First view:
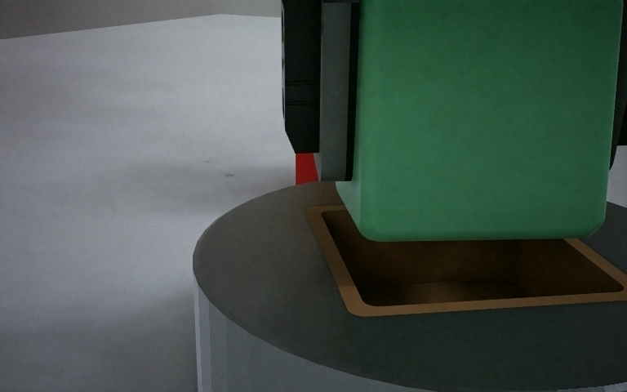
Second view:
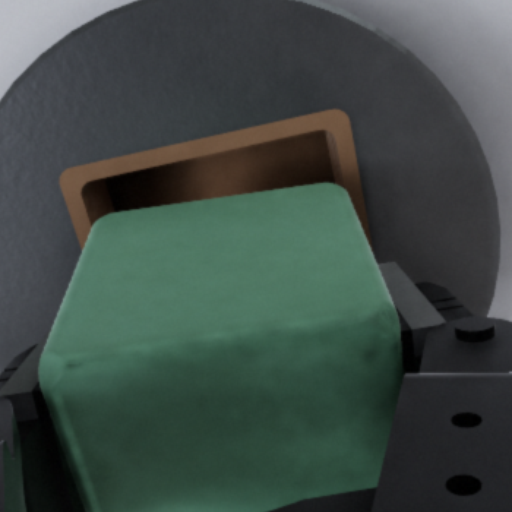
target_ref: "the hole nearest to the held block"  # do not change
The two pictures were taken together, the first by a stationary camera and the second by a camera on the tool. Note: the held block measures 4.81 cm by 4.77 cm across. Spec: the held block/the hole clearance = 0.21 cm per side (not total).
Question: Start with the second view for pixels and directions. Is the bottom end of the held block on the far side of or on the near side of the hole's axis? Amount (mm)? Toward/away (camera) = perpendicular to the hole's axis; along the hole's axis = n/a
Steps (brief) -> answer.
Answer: The second view: leading end at [237, 300], hole at [235, 274]
The first view: leading end at [453, 214], hole at [454, 246]
Let g be the gap along the axis, d the offset away from the second view's camera, and s the offset to the right in the second view
s ≈ 0.5 mm
In the second view it looks 5.4 mm out along the axis: 0.39 g + 0.92 d = 5.4
In the first view it looks 7.0 mm out along the axis: 0.93 g + 0.37 d - 0.05 s = 7.0
Solving: g = 6.3 mm, d = 3.2 mm
Answer: 3.2 mm to the far side

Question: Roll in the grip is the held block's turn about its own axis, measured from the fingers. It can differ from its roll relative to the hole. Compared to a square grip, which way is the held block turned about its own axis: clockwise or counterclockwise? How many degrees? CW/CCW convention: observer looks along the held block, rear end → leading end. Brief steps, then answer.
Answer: Across its leading end, its midline runs from [122, 317] to [352, 284]
Square in the fingers, that would run from [123, 318] to [352, 283]
So it's rolled about 0°
Answer: 0 degrees

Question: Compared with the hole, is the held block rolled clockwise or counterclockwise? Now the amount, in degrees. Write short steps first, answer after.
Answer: Across its leading end, its midline runs from [122, 317] to [352, 284]
Matched to the hole, that would run from [125, 325] to [351, 276]
So it's rolled about 5° clockwise
Answer: 5 degrees clockwise

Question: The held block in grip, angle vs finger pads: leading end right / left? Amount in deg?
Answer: 1 degree right

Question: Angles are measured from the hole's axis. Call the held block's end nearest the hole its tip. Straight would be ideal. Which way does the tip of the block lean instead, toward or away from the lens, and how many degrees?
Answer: Toward the lens, 7°

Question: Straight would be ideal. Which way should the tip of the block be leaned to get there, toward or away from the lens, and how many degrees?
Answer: Away from the lens, 7°

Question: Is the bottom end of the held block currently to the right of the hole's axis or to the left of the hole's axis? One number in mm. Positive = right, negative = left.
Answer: 0.5
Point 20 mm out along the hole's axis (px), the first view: [461, 158]
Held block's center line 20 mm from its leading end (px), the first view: [456, 124]
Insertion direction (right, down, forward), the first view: [-0.01, 0.95, 0.32]
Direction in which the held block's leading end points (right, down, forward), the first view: [0.00, 0.98, 0.20]
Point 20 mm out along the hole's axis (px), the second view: [235, 316]
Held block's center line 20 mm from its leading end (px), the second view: [240, 360]
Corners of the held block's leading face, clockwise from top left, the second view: [93, 212], [342, 176], [360, 376], [147, 407]
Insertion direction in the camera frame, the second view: [-0.07, -0.34, 0.94]
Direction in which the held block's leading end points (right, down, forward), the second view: [-0.08, -0.45, 0.89]
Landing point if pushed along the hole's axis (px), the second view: [237, 288]
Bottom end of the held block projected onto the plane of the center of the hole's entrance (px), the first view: [451, 240]

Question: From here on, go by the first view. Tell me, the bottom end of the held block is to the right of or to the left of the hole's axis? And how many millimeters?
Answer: 0.9 mm left

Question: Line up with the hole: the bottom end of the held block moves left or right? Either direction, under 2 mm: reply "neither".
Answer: neither
